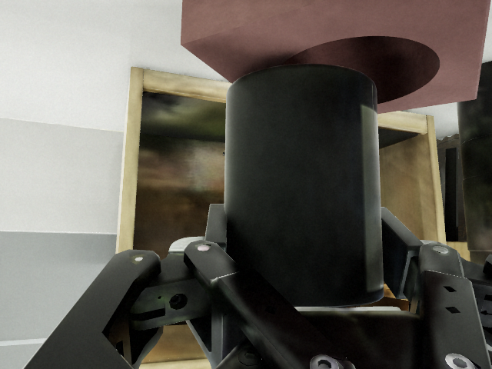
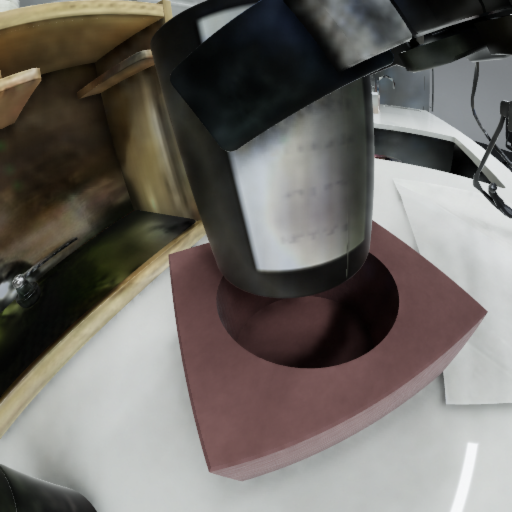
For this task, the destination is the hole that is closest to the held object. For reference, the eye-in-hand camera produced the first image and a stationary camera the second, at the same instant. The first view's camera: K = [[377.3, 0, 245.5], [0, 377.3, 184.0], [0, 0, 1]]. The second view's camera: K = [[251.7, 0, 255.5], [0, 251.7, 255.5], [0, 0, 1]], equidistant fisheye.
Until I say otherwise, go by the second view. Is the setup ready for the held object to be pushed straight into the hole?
No. Tilt the held object's back end 4 degrees right, pivoting on its leading end. Shift the held object 6.0 mm right and 20.9 mm to the near side. Then guide it straight in.
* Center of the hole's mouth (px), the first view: (351, 79)
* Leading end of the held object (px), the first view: (299, 91)
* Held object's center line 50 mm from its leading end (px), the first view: (300, 208)
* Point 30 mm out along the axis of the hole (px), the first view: (354, 150)
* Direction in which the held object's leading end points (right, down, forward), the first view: [0.01, -1.00, 0.09]
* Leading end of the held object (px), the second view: (292, 245)
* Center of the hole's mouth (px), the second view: (308, 285)
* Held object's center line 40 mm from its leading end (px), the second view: (278, 149)
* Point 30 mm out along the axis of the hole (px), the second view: (309, 207)
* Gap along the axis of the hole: 2.5 mm
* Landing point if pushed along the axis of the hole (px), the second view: (292, 250)
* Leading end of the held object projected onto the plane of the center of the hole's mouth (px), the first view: (299, 85)
